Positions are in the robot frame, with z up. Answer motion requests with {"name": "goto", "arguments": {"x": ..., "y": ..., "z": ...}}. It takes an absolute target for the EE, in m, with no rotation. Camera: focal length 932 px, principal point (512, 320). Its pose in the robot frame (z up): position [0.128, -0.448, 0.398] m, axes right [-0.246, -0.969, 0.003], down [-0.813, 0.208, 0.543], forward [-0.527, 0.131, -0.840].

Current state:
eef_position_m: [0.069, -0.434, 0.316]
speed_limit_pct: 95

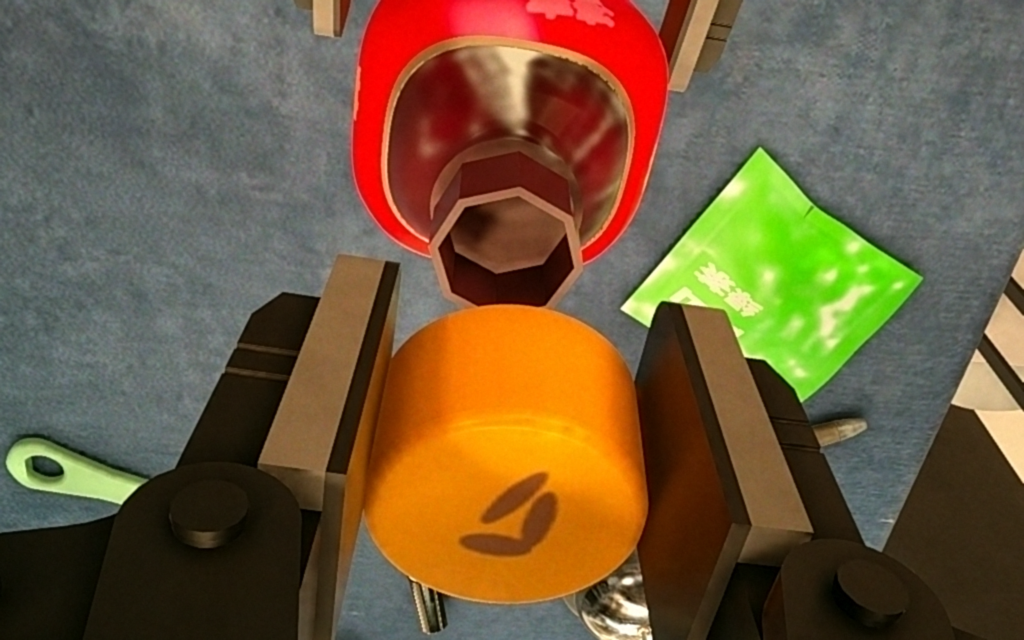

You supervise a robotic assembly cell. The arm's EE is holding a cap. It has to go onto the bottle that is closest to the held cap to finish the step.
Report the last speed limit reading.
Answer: 95%
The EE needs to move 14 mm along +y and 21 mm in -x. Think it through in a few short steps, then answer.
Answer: Now at [0.069, -0.434, 0.316]
Move by [-0.021, 0.014, 0.000]
x: 0.069 - 0.021 = 0.048
y: -0.434 + 0.014 = -0.420
z: 0.316 + 0.000 = 0.316
Answer: {"name": "goto", "arguments": {"x": 0.048, "y": -0.420, "z": 0.316}}
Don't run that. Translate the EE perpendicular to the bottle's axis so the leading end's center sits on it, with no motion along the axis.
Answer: {"name": "goto", "arguments": {"x": 0.065, "y": -0.433, "z": 0.316}}
